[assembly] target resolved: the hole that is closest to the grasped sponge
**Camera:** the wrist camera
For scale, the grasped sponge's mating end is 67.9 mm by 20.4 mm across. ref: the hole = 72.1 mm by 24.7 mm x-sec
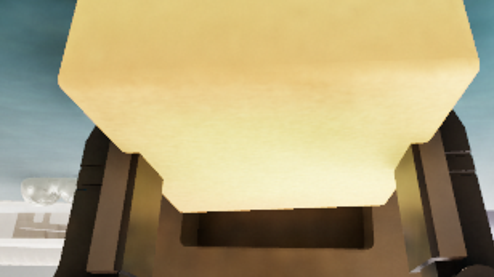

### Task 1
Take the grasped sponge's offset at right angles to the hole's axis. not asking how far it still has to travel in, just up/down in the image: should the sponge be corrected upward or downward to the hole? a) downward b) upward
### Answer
a
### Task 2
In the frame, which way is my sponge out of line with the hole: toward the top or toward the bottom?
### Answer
top
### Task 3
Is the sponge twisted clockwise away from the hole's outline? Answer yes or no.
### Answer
No
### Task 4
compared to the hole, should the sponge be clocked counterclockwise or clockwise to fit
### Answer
clockwise
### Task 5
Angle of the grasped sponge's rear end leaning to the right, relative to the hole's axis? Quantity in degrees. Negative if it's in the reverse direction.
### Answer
0
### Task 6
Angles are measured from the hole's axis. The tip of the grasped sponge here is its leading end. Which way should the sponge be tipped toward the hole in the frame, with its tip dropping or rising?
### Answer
rising
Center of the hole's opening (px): (277, 211)
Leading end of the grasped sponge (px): (281, 177)
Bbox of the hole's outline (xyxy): [179, 176, 374, 249]
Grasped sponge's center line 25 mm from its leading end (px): (277, 155)
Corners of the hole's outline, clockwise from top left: (186, 176), (370, 178), (374, 249), (179, 246)
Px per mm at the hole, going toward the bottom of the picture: 2.8
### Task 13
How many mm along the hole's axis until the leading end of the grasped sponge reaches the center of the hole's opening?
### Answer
Can't tell exactly when looking along the axis: about 13 to 34 mm. A look from the side would settle it.
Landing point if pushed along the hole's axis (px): (284, 189)
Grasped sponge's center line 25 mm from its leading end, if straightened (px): (278, 163)
